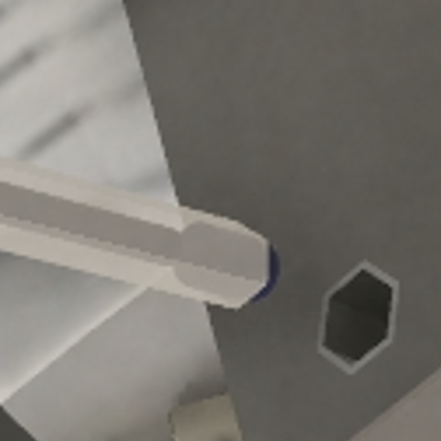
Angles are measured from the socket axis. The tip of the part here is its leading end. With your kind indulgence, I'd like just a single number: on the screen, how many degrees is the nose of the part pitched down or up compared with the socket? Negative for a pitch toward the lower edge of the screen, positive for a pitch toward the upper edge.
+7°
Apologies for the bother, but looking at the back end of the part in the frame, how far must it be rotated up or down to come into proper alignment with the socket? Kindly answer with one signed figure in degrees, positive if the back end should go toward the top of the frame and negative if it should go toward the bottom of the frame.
+7°
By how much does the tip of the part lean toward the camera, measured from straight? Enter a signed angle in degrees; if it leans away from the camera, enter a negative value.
-10°
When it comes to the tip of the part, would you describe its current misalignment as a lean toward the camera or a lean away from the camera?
Away
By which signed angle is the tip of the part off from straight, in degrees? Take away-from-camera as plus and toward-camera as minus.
+10°
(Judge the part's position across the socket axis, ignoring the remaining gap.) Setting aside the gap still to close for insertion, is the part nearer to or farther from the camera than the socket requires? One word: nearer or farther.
farther
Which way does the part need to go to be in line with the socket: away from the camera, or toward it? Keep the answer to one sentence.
It needs to go toward the camera.
